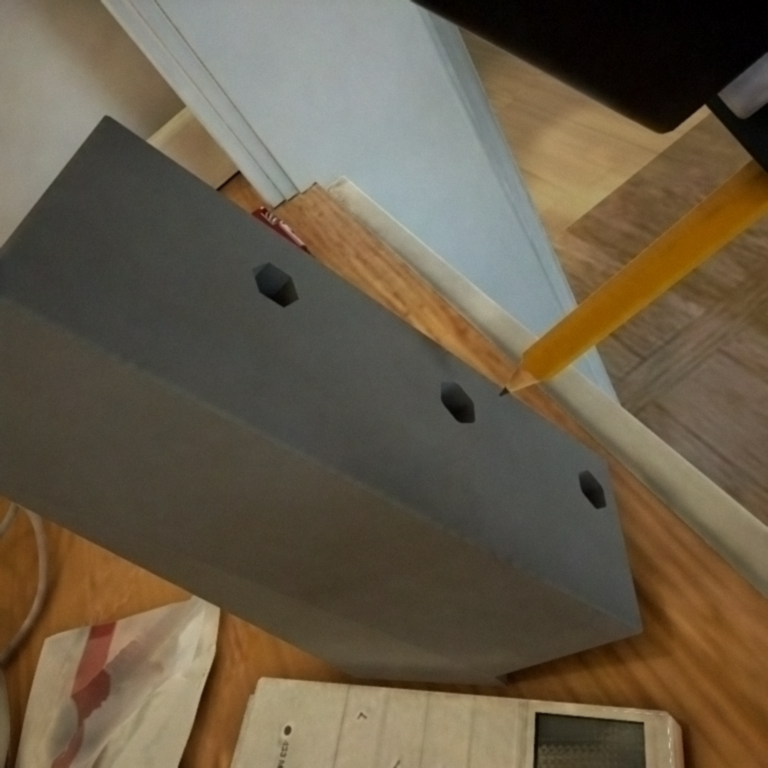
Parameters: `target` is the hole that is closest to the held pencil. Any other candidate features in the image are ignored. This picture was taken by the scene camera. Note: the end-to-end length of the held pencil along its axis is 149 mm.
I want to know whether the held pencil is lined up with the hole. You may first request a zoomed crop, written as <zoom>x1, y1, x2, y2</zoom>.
<zoom>380, 220, 660, 500</zoom>
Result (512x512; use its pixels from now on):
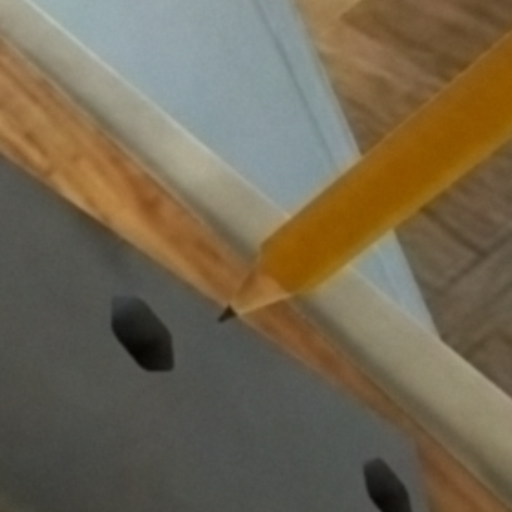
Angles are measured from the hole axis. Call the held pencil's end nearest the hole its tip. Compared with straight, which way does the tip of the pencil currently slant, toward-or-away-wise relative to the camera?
Away from the camera
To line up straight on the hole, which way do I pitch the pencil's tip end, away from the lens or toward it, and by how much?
Toward the lens, 6°
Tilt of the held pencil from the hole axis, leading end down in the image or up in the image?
down
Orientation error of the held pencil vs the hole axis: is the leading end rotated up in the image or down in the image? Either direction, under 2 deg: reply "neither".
down
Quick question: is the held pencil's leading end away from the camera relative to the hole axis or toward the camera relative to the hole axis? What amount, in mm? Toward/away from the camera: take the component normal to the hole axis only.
0.5 mm away
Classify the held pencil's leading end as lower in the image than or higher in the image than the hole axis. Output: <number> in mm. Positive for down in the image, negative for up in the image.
3.9
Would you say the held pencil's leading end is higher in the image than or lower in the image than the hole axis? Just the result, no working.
lower
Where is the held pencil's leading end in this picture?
(219, 321)
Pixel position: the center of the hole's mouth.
(142, 333)
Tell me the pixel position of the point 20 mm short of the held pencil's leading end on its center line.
(335, 227)
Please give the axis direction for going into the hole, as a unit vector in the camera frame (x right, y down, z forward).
[-0.65, 0.49, 0.58]
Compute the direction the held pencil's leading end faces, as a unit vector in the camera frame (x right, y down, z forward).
[-0.53, 0.54, 0.66]
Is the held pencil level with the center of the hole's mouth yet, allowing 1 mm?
no
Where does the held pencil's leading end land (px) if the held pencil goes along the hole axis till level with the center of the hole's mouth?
(161, 358)
